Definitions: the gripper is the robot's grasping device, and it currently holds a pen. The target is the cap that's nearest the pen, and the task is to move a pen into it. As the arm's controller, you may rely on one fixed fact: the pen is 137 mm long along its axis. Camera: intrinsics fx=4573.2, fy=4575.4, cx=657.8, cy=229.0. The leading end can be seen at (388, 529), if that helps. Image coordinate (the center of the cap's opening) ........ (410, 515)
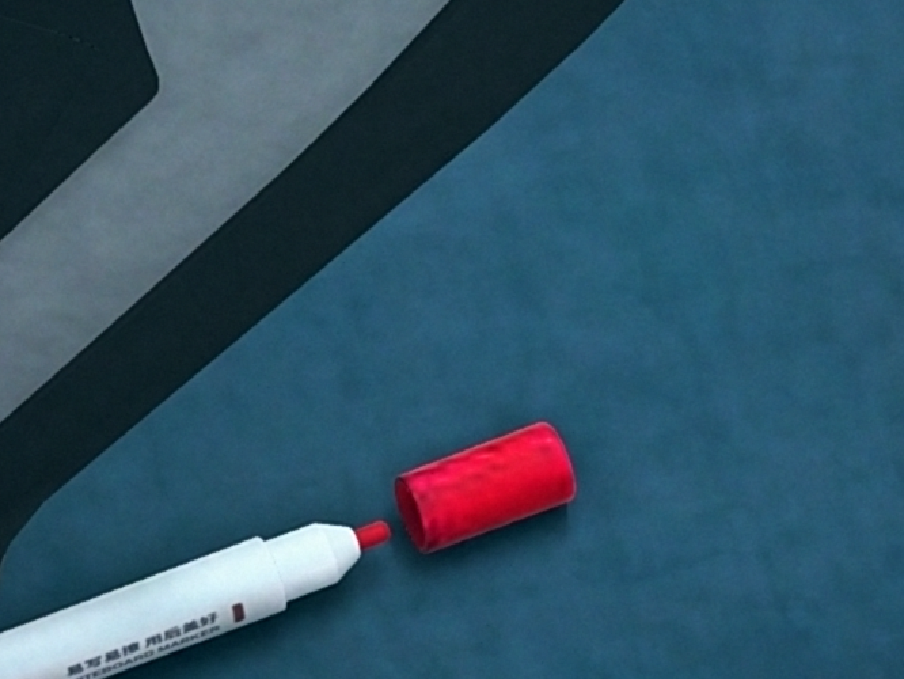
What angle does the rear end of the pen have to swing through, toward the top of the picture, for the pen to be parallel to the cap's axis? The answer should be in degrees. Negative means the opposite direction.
0
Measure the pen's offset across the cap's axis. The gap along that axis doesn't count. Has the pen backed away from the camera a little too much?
No
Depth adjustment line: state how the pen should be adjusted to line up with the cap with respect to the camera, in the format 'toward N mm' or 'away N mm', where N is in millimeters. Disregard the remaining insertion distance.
away 2 mm
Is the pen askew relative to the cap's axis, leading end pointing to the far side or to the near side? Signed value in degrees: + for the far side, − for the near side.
1
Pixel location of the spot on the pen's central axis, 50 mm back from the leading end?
(141, 621)
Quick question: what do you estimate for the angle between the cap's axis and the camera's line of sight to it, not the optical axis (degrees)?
76 deg
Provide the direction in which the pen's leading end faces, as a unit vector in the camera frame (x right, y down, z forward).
[0.89, -0.32, 0.32]
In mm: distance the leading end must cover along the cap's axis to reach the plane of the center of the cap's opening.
6 mm
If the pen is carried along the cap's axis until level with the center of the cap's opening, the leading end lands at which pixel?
(415, 519)
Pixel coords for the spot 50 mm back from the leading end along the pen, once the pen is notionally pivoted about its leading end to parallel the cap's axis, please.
(141, 621)
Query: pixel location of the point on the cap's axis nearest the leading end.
(383, 525)
